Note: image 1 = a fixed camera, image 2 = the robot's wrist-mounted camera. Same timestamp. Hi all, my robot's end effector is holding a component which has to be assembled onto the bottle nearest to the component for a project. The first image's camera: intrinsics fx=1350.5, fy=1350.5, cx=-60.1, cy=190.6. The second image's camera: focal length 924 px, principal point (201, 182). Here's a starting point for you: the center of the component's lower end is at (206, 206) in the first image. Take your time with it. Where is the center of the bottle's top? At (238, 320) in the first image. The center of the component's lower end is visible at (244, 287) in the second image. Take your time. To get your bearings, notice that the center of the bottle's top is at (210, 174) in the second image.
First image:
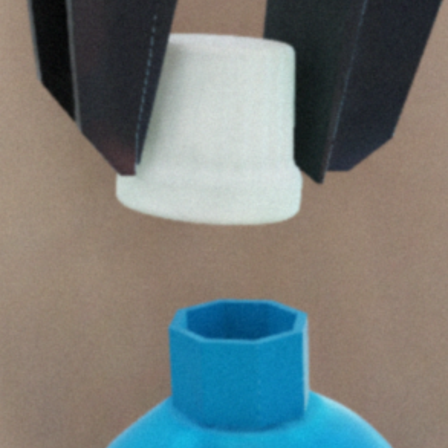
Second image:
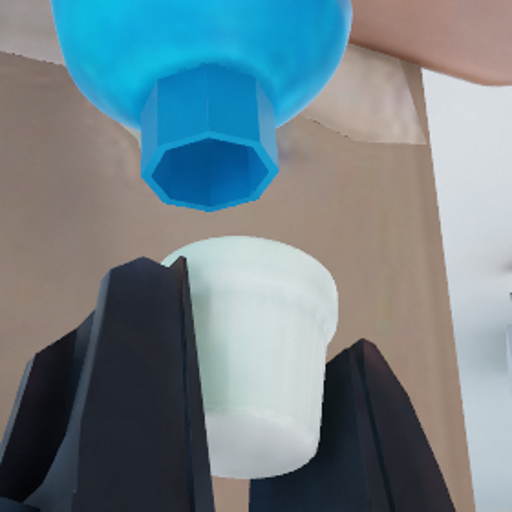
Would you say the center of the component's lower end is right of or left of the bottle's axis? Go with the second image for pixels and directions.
right
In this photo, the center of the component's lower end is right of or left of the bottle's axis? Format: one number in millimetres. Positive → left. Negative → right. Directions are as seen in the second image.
-4.0
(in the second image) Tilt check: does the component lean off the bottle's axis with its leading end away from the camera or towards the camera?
away
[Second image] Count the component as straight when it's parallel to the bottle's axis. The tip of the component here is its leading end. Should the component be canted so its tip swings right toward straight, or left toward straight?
Left
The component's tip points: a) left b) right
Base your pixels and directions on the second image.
b
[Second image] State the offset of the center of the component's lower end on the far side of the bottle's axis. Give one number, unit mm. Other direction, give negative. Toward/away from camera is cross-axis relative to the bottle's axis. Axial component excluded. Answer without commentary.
2.2
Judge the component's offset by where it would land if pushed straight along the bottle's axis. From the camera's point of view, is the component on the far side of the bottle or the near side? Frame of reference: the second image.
The far side
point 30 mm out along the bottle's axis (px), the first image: (230, 121)
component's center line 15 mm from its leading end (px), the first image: (214, 102)
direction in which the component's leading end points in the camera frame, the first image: [-0.04, 0.98, 0.21]
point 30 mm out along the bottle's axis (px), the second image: (218, 359)
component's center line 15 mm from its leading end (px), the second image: (238, 384)
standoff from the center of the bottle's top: 18.3 mm
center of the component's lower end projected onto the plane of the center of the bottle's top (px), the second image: (237, 181)
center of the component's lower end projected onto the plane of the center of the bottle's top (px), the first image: (211, 326)
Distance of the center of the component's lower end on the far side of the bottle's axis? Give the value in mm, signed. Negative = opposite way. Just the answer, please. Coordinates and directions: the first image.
-2.4
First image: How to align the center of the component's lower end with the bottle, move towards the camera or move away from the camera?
away
